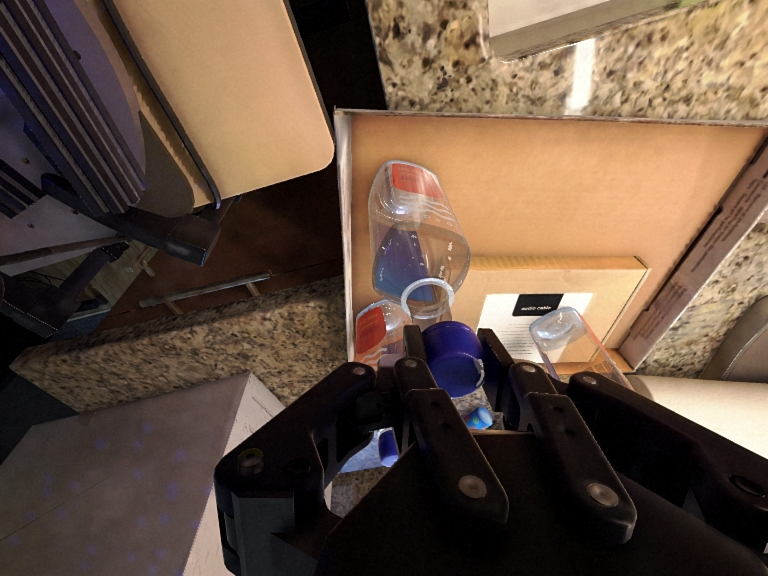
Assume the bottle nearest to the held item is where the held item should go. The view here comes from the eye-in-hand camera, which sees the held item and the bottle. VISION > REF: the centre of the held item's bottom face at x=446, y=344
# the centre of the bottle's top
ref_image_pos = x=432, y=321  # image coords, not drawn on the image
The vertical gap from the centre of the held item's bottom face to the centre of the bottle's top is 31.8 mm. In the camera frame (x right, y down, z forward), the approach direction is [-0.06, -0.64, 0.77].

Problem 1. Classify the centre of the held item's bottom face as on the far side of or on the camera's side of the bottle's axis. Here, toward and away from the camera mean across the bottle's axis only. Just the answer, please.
camera's side
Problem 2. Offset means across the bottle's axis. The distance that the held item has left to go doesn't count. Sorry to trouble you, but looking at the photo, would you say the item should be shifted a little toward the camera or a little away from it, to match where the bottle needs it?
away
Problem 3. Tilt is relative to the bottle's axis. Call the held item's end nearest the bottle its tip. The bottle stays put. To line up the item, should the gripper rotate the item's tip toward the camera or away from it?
Rotate the tip 9.0° toward the camera.
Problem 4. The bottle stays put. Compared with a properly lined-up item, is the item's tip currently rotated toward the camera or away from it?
The tip is rotated 9.0° away from the camera.
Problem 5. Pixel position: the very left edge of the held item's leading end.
x=416, y=350
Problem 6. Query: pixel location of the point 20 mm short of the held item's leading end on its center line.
x=453, y=375
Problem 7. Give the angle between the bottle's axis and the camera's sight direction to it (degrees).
46.5°
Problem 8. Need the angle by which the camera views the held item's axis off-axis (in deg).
41.6°
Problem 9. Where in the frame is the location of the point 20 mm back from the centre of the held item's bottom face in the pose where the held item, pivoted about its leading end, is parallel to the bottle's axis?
x=455, y=379
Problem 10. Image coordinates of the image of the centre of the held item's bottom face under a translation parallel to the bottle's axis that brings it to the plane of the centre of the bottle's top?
x=435, y=300
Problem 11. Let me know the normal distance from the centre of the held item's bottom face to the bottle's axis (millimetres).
16.2 mm
